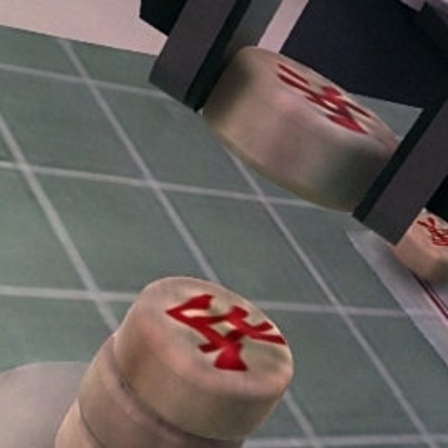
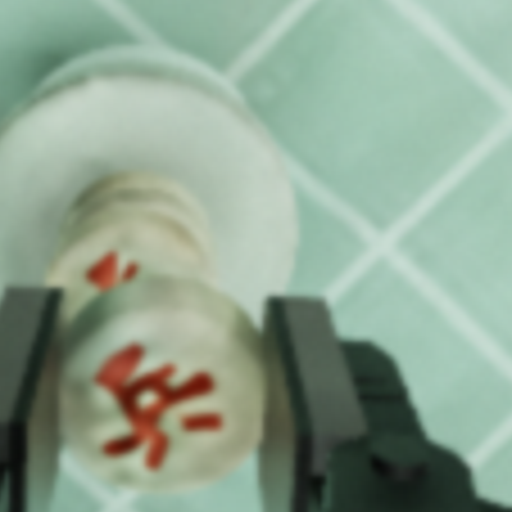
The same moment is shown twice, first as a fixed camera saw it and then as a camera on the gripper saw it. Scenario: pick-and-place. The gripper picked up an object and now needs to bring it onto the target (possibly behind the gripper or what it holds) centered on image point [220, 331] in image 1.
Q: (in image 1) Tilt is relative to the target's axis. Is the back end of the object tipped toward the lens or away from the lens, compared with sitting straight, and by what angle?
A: Away from the lens, 9°
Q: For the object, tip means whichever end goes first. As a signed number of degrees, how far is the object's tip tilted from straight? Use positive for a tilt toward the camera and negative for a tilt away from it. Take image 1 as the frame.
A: +9°
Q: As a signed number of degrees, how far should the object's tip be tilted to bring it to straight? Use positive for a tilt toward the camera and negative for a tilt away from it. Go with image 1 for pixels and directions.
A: -9°
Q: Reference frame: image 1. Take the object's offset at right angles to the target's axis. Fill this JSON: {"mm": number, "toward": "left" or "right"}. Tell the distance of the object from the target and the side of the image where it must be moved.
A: {"mm": 5, "toward": "right"}
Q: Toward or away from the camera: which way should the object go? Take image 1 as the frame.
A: Away from the camera
